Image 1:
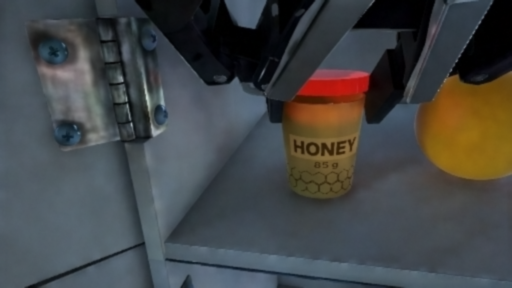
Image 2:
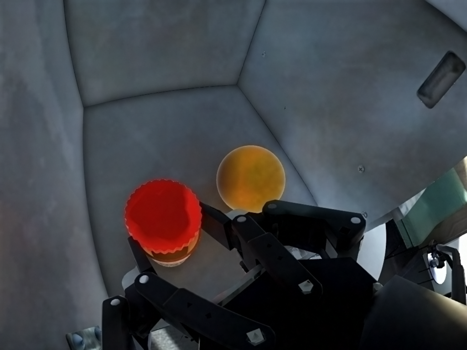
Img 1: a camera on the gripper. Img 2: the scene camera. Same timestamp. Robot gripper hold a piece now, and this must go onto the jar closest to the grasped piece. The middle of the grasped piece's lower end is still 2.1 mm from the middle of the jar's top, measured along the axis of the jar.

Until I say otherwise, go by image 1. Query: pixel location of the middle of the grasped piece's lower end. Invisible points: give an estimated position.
(321, 88)

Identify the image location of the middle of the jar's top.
(320, 94)

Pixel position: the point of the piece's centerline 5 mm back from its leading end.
(321, 79)

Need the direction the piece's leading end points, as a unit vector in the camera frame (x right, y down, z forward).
[0.03, 0.95, 0.32]

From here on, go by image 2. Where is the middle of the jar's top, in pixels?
(167, 228)

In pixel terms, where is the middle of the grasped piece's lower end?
(163, 216)

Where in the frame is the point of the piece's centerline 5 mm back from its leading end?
(163, 213)

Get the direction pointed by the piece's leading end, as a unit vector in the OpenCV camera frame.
[-0.25, 0.56, 0.79]

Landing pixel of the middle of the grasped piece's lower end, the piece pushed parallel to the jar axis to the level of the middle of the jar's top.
(163, 218)

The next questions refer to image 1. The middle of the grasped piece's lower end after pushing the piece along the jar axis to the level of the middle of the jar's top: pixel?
(321, 91)

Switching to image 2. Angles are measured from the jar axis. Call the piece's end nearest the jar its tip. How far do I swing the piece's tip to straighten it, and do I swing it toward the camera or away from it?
2°, away from the camera

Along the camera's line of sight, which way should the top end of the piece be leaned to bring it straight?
Toward the camera

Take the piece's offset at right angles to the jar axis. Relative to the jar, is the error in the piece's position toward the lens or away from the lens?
Away from the lens

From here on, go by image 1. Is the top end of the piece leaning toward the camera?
No
